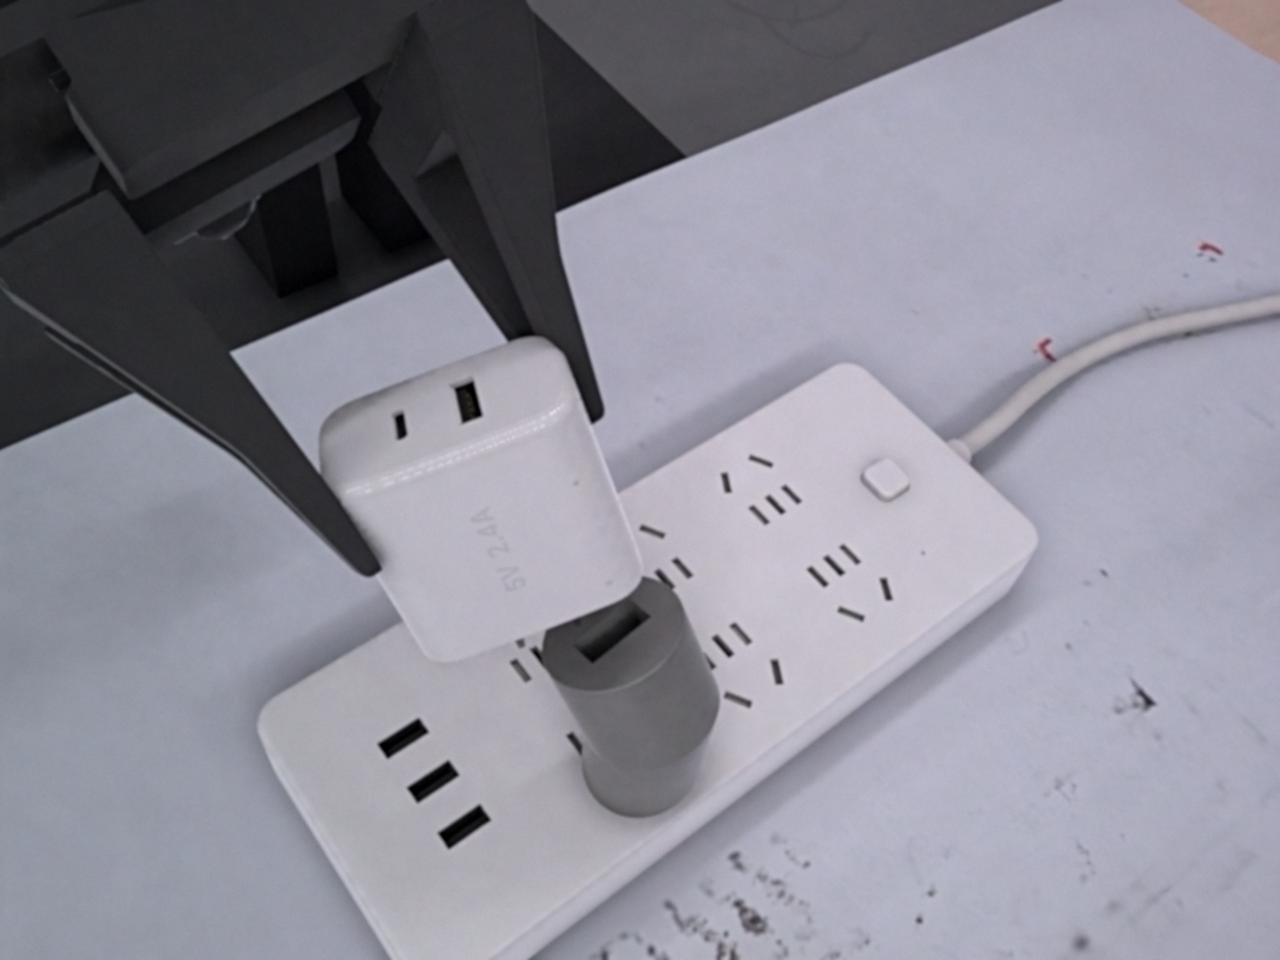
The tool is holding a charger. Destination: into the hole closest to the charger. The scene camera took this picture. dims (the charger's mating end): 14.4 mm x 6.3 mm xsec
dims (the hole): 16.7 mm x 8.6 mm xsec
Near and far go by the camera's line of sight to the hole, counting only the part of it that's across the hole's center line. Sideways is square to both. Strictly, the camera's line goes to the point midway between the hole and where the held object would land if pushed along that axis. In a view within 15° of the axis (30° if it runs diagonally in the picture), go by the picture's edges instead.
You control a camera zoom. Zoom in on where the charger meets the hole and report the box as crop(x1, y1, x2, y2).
crop(370, 420, 710, 760)
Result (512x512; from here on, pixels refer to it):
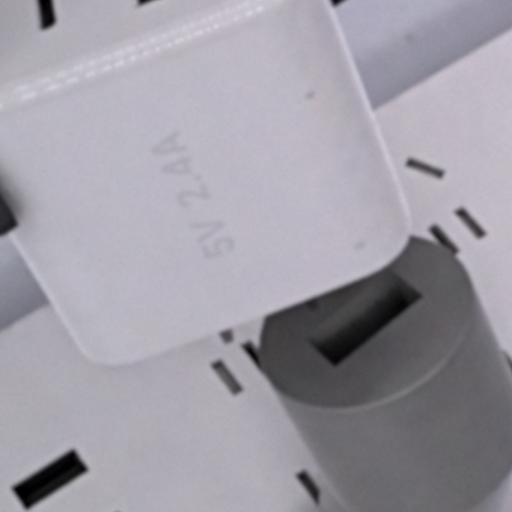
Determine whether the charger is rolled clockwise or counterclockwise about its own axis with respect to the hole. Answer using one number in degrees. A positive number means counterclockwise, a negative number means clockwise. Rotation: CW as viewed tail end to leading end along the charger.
-23
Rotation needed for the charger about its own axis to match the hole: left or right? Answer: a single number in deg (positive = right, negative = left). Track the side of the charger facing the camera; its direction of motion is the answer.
23
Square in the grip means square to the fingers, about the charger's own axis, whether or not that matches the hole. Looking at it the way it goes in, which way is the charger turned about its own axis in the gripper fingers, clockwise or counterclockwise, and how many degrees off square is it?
22° clockwise
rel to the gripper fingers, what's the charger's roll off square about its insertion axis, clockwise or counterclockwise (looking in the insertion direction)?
clockwise
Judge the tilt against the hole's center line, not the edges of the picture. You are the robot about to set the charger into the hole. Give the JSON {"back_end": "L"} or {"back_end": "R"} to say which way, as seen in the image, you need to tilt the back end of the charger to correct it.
{"back_end": "L"}
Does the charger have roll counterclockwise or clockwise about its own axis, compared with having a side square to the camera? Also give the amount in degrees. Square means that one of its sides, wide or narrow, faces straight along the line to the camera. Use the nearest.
8° clockwise
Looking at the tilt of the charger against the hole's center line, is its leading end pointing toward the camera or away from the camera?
Away
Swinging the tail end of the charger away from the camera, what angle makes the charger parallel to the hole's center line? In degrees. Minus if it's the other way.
4
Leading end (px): [271, 319]
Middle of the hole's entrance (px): [363, 317]
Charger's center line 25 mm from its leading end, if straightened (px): [206, 202]
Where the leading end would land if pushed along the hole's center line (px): [282, 339]
